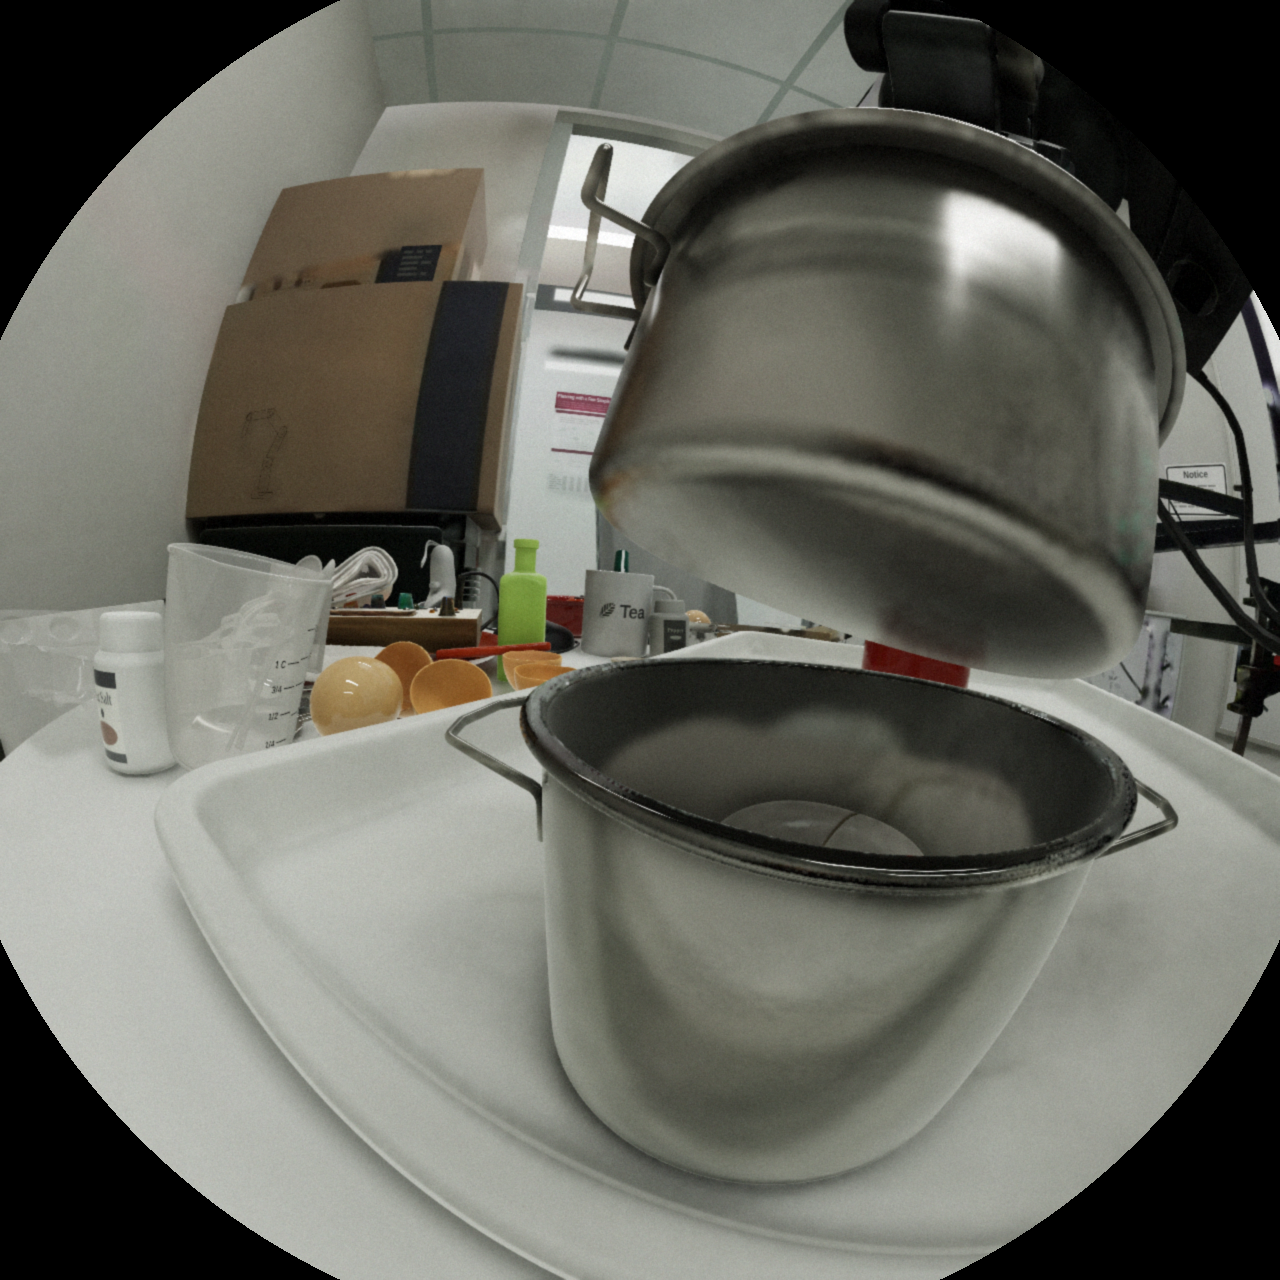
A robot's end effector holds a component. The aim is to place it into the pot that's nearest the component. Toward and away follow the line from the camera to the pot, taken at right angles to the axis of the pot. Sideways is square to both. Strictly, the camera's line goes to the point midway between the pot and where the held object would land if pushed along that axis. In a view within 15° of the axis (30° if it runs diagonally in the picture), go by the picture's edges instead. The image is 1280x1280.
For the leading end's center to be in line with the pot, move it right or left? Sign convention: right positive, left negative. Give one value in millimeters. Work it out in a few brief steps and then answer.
Leading end at [851, 602], pot at [837, 708]
Gap along the axis ≈ 17.0 mm
Pushed straight in, it lands at [838, 711]
Its miss has a component of 0.9 px right
Scale that way ≈ 6.18 px/mm
Offset = 0.9 / 6.18 = 0.1 mm
Answer: -0.1
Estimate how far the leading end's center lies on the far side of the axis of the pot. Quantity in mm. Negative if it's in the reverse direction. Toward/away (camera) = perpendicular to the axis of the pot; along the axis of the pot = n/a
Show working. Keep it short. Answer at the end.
Leading end at [851, 602], pot at [837, 708]
Gap along the axis ≈ 17.0 mm
Pushed straight in, it lands at [838, 711]
Its miss has a component of 2.3 px closer to the camera
Scale that way ≈ 1.42 px/mm
Offset = 2.3 / 1.42 = 1.6 mm
Answer: -1.6
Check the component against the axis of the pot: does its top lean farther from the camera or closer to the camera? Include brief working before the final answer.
If it were straight, the component would be seen about 89° from end-on
It's seen about 101° from end-on
Its top leans 101 - 89 = 12° farther from the camera, so its leading end points closer to the camera
Answer: farther
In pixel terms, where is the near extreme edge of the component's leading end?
[879, 497]
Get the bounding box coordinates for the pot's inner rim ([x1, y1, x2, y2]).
[546, 659, 1115, 851]
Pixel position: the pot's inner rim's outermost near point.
[811, 843]
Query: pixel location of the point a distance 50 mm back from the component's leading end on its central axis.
[905, 346]
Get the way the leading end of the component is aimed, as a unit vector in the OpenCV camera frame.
[-0.32, 0.95, 0.02]
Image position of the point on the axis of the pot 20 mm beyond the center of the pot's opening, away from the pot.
[851, 582]
